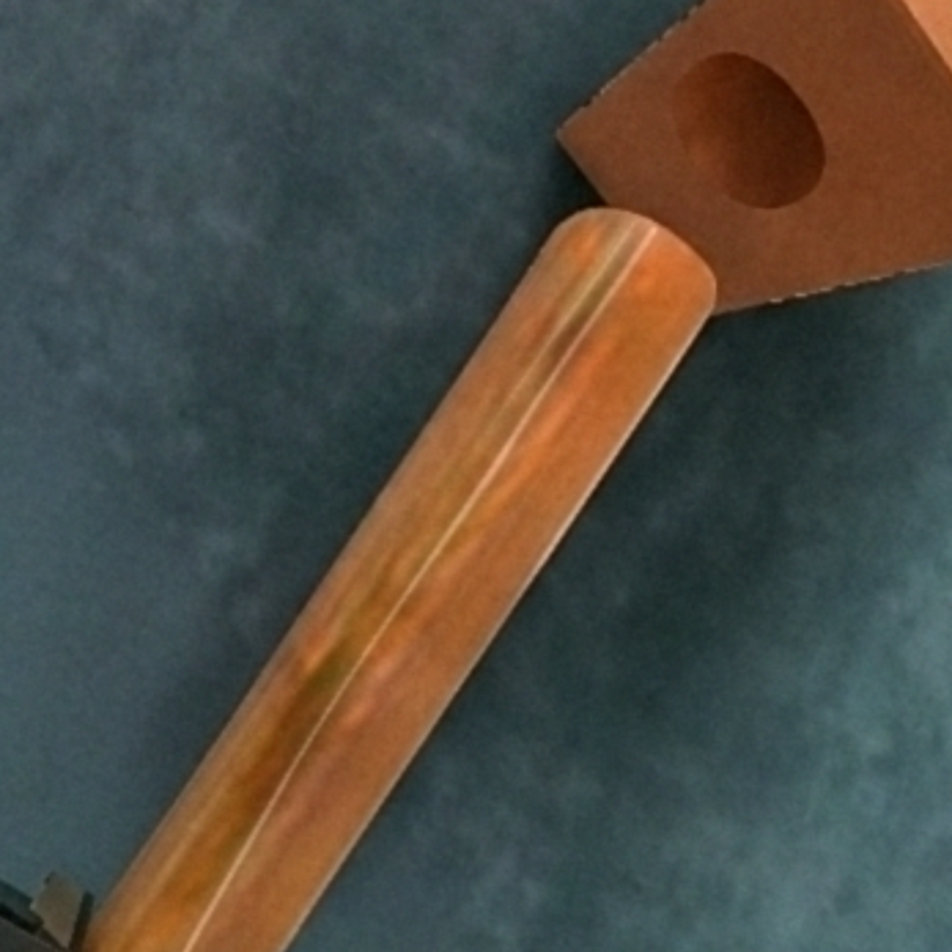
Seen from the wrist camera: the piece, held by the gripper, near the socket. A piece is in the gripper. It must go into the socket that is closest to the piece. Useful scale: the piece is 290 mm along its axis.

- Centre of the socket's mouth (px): (743, 135)
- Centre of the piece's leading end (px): (636, 261)
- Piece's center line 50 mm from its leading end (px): (418, 590)
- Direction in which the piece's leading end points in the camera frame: [0.55, -0.83, 0.07]
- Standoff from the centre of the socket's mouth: 24 mm
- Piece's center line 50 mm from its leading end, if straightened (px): (338, 520)
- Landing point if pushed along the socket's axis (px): (773, 141)
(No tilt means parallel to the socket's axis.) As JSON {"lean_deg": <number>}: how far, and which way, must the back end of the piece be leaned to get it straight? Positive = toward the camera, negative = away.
{"lean_deg": -2.7}
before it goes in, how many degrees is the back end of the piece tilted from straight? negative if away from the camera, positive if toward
+2.7°
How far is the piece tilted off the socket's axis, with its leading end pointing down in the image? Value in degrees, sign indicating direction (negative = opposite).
-15.0
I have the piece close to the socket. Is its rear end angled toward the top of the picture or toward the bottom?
Bottom
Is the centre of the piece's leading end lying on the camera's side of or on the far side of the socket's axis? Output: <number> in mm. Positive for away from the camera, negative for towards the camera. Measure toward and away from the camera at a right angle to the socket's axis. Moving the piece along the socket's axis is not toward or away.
-5
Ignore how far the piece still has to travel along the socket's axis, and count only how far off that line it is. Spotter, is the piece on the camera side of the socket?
Yes
